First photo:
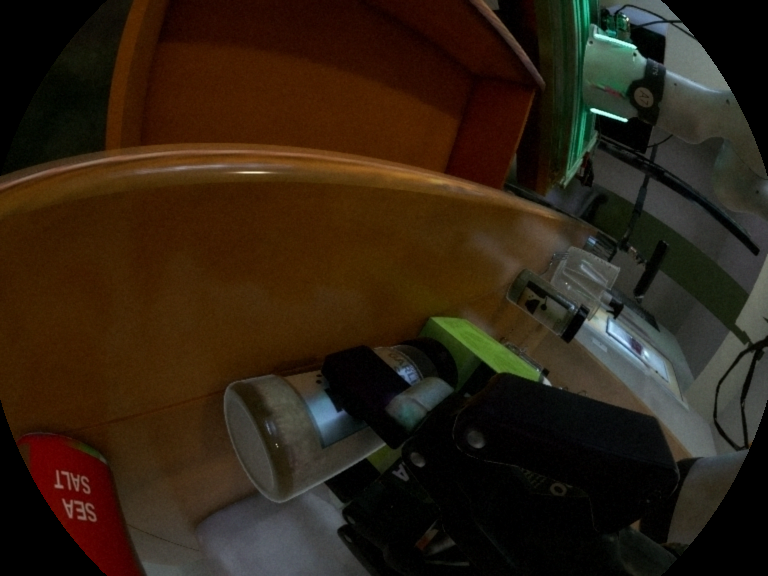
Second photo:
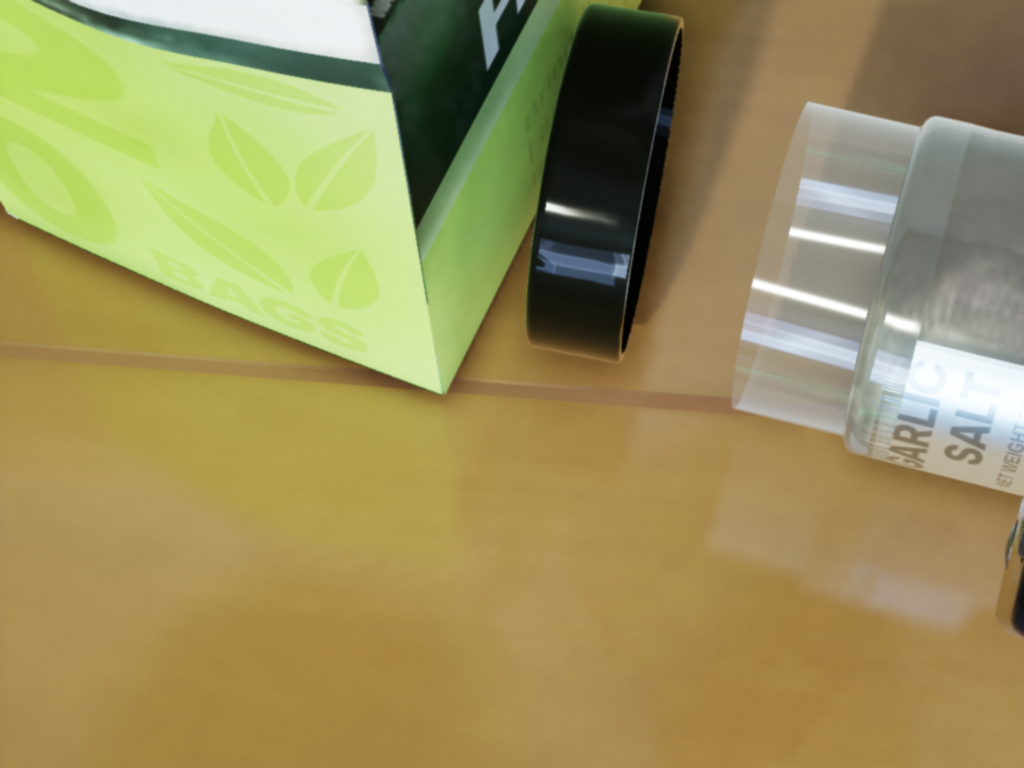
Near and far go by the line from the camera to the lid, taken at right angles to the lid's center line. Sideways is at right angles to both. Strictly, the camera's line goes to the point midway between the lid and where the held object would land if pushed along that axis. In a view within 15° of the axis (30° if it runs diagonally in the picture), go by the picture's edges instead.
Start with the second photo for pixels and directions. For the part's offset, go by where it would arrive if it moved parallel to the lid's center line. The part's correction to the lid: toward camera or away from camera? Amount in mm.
Away from camera, 7 mm.
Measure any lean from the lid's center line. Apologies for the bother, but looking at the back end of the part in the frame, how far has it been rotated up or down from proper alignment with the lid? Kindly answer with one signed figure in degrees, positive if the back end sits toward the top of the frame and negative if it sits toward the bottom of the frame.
-3.2°
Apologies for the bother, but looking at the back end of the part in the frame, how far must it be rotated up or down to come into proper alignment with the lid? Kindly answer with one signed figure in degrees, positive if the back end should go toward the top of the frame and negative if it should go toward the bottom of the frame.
+3.2°
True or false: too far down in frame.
True
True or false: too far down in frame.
True
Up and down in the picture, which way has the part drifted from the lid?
Down
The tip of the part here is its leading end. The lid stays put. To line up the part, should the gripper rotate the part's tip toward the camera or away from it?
Rotate the tip 5.0° toward the camera.
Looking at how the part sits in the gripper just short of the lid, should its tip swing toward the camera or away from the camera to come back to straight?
Its tip should swing 5.0° toward the camera.
